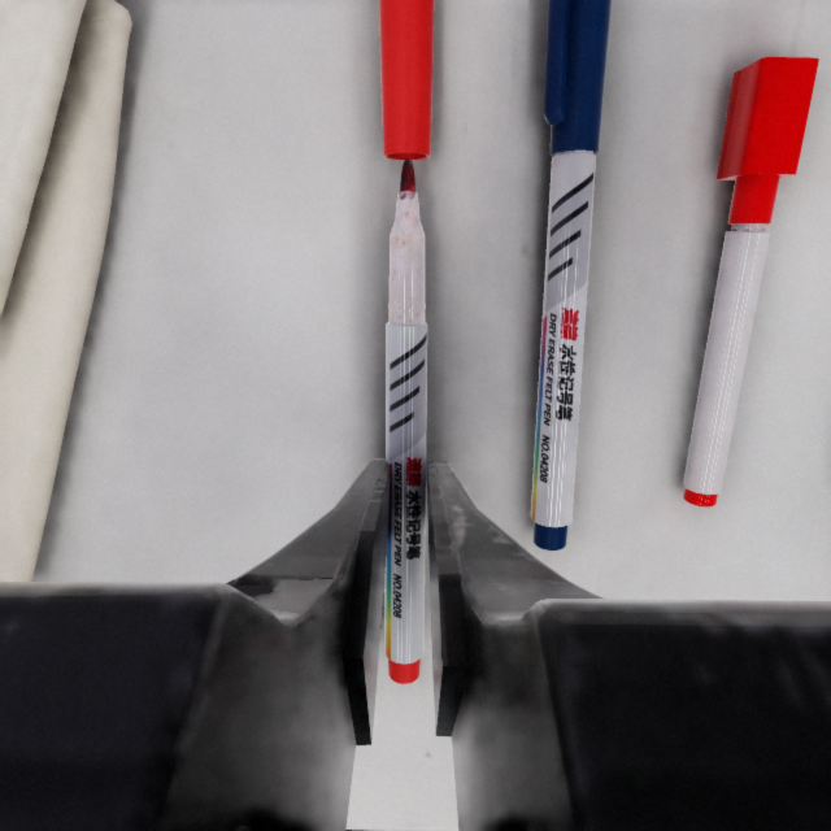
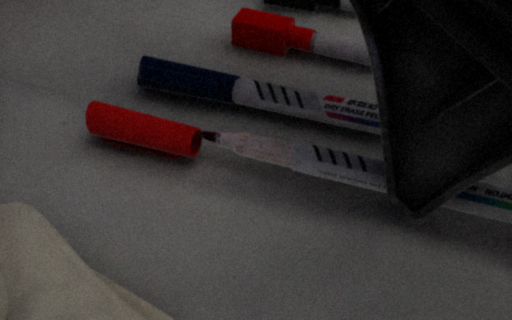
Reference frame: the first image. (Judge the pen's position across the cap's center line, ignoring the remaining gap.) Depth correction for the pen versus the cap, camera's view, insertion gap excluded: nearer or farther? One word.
farther
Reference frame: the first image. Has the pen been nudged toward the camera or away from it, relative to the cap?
Toward it
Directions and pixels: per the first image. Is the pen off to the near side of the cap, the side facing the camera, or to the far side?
near
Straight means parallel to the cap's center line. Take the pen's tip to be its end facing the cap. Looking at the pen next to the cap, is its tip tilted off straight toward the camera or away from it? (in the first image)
Its tip is tilted off away from the camera.
